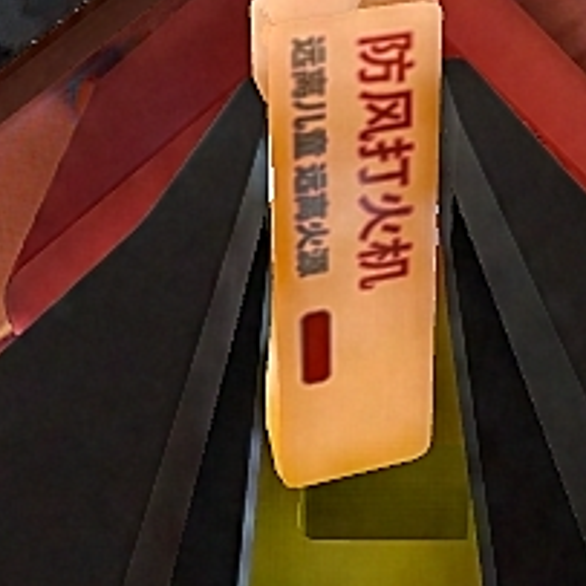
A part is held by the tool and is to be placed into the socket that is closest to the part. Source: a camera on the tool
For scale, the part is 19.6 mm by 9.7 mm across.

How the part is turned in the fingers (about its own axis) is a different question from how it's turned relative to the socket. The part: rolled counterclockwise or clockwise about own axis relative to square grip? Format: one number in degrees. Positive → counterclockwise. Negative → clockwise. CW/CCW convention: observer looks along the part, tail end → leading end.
+14
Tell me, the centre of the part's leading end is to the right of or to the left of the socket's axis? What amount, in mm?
left, 5.5 mm
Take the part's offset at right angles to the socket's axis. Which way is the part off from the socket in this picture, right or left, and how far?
Left, 5.5 mm
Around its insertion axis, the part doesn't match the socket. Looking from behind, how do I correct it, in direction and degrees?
Clockwise by 15°
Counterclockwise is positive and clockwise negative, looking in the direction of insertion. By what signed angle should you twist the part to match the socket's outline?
-15°
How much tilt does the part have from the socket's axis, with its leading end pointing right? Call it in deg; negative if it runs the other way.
+1
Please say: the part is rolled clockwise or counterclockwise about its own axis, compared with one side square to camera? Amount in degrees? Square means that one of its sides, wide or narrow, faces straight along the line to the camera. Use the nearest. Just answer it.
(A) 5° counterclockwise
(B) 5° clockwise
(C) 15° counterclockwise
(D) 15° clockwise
C
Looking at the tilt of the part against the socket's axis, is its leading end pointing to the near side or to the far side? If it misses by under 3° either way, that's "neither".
neither
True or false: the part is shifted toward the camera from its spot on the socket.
False
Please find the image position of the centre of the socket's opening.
[391, 489]
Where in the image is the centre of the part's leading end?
[348, 445]
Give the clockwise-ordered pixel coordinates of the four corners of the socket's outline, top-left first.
[301, 443], [476, 444], [490, 540], [297, 539]
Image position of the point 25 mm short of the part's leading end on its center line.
[347, 283]
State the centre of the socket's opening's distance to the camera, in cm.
14.3 cm
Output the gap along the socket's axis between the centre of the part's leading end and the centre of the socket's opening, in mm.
1.2 mm
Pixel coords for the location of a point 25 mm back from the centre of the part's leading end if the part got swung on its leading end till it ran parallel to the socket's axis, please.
[351, 284]
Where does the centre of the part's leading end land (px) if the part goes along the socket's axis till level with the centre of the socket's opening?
[348, 452]
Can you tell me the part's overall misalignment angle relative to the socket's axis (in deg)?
1°
